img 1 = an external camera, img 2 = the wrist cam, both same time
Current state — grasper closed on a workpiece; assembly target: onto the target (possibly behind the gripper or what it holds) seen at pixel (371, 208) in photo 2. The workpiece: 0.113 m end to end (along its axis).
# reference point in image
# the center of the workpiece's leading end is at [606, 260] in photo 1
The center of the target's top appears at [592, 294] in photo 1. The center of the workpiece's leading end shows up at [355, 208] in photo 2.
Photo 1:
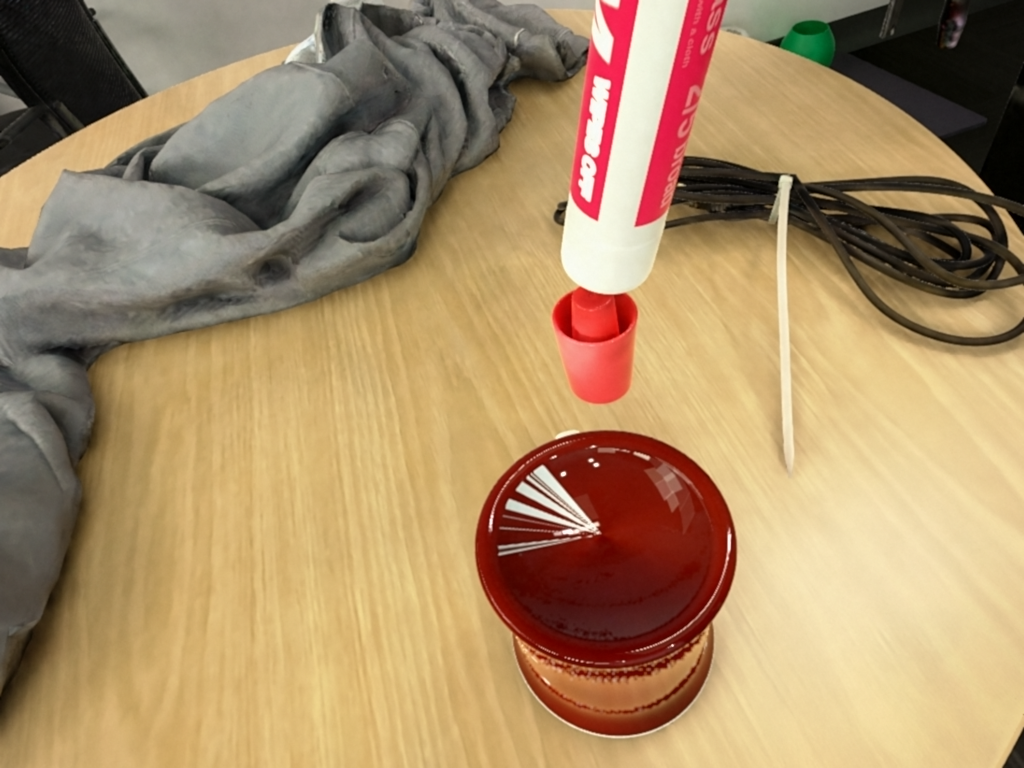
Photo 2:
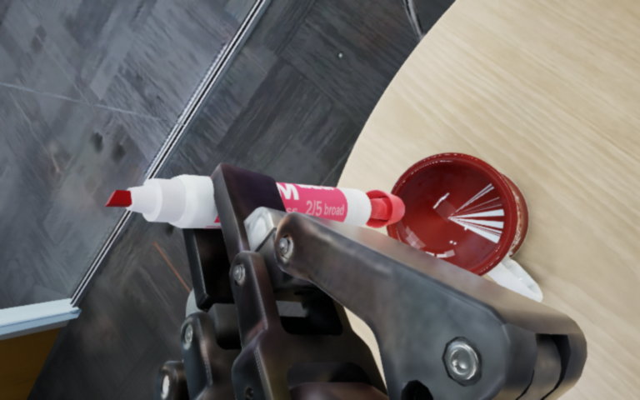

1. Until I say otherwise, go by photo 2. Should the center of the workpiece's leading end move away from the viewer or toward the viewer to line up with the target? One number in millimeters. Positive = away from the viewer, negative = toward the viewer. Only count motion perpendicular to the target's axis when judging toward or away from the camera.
-3
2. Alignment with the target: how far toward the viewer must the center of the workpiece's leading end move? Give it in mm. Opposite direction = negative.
3
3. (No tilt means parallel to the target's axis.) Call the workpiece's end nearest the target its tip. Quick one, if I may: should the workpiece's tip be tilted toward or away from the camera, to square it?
Away
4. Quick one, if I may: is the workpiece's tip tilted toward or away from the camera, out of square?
Toward
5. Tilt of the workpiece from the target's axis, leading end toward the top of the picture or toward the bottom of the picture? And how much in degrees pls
0 degrees
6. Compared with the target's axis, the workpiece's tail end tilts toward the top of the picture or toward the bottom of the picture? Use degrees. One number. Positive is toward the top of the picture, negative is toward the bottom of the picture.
0
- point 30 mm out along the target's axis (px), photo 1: [583, 171]
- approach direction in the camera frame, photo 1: [0.14, 0.64, 0.76]
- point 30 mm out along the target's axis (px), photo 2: [343, 207]
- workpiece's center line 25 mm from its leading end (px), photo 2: [319, 207]
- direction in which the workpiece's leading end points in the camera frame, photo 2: [0.66, 0.04, 0.75]
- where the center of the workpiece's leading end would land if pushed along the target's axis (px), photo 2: [364, 209]
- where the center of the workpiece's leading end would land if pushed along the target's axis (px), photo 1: [607, 298]
